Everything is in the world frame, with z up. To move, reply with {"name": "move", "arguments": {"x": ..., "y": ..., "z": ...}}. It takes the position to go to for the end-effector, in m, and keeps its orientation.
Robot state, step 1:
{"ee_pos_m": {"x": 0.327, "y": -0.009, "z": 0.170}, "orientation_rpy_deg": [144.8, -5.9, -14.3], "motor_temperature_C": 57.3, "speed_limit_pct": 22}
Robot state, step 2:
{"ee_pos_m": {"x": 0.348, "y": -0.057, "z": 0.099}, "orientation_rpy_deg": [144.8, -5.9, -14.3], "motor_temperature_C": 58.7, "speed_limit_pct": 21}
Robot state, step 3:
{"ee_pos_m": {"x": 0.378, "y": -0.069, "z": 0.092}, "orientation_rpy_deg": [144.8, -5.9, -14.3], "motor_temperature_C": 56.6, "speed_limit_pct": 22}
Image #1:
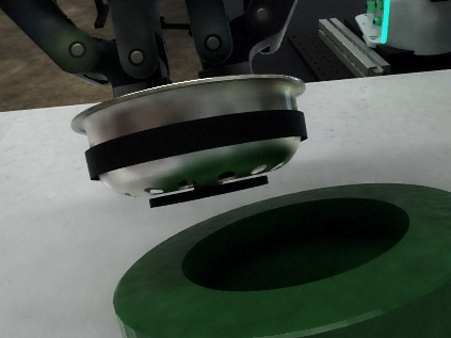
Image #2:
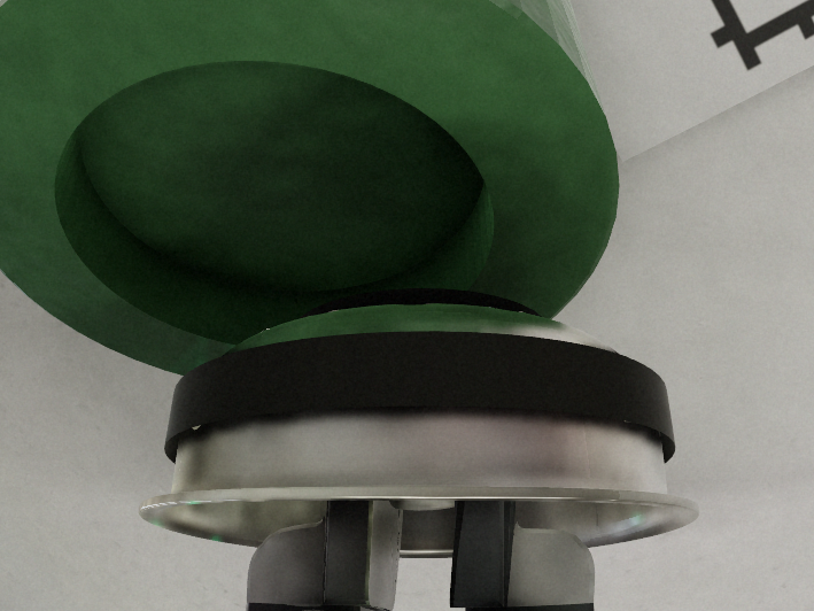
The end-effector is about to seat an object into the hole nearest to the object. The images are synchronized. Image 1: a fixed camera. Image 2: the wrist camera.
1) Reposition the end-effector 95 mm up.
{"name": "move", "arguments": {"x": 0.378, "y": -0.069, "z": 0.187}}
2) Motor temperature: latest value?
56.6 C
